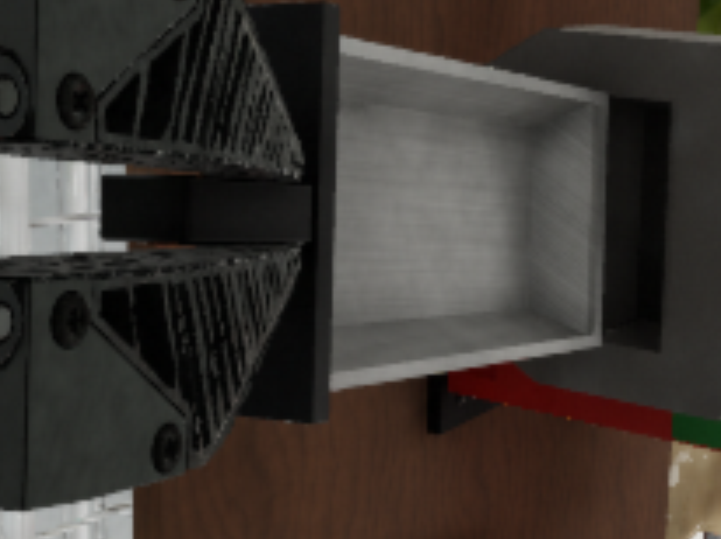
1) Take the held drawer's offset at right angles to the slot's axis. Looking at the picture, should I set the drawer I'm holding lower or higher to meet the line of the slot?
lower

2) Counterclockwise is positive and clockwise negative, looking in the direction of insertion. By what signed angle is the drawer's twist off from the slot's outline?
+6°

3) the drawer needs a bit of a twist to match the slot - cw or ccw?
cw

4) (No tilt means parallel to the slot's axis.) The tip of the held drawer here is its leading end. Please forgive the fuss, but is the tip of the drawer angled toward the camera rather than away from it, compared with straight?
No

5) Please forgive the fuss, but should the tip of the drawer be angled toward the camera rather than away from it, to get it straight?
Yes

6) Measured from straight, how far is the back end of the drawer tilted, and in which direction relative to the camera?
4°, toward the camera

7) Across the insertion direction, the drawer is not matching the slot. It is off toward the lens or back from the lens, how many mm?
Back from the lens, 7.8 mm.

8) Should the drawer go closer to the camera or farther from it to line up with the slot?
Closer

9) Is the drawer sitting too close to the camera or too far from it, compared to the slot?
Too far

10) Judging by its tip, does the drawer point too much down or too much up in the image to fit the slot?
down

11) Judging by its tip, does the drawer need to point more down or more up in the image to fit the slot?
up
